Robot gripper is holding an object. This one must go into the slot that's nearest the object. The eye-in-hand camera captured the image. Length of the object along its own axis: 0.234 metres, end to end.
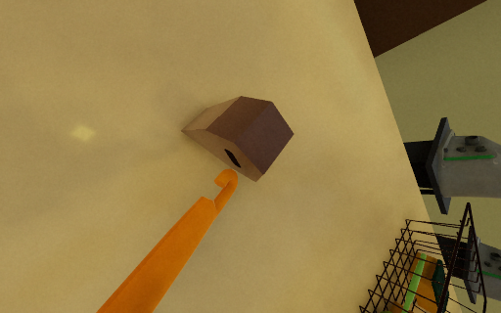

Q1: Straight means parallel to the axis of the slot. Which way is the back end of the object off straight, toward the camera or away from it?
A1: Toward the camera, by 23°.

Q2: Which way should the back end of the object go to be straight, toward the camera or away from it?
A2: Away from the camera, by 23°.

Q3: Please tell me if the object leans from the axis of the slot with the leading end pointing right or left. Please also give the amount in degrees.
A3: left, 1°

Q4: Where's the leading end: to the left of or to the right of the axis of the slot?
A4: right

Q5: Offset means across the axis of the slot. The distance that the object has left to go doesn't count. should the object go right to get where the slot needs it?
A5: no

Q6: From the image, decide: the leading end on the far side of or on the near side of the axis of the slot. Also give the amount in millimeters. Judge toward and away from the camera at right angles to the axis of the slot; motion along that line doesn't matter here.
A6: Unclear from this view: probably between 5 mm to the near side and 5 mm to the far side. I'd look again from closer, or from another side.

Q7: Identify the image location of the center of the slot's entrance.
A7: (233, 158)

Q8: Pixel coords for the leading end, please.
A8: (234, 173)

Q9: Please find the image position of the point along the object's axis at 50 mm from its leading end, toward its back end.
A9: (166, 261)

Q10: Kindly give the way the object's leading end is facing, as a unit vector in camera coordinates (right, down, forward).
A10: [0.44, -0.58, 0.69]

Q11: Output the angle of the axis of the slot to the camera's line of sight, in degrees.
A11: 75°

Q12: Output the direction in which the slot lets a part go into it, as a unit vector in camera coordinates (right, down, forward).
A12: [0.60, -0.72, 0.34]

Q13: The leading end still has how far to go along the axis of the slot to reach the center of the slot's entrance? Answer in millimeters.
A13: 5 mm

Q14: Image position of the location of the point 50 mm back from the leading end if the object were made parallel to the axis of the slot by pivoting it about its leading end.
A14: (169, 251)

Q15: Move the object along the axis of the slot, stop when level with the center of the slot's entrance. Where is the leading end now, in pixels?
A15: (240, 166)
